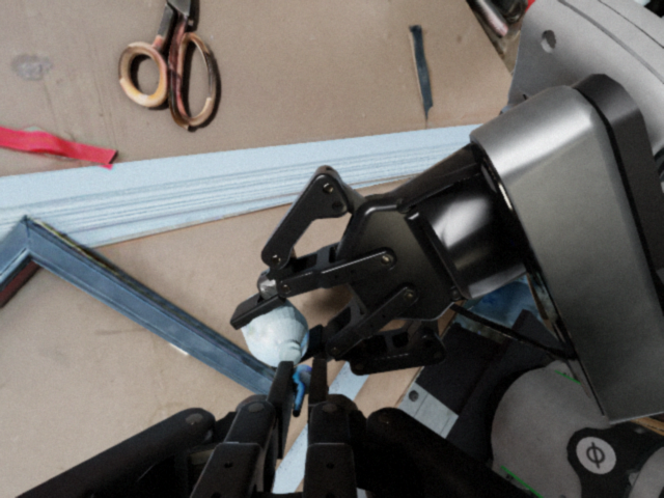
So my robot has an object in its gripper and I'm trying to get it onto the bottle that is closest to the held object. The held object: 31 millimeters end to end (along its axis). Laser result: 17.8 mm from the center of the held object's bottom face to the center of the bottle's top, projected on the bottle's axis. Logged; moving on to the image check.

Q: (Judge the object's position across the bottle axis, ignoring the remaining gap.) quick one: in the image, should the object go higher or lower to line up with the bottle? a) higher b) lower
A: a
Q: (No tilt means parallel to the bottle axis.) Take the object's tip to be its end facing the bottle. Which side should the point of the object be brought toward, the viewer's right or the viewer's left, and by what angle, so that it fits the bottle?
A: The viewer's left, 23°
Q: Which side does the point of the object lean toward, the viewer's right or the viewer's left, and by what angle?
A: The viewer's right, 23°
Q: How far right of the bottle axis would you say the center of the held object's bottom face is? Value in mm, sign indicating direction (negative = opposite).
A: -0.4
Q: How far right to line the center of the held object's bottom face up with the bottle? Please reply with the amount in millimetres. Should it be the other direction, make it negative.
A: 0.4
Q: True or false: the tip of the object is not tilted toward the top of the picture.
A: True
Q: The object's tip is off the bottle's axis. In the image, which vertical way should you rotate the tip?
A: Up
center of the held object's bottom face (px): [302, 378]
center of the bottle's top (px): [292, 357]
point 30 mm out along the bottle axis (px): [312, 385]
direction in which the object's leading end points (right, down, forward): [0.01, -0.03, 1.00]
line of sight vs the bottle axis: 29°
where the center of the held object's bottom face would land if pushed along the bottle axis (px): [292, 362]
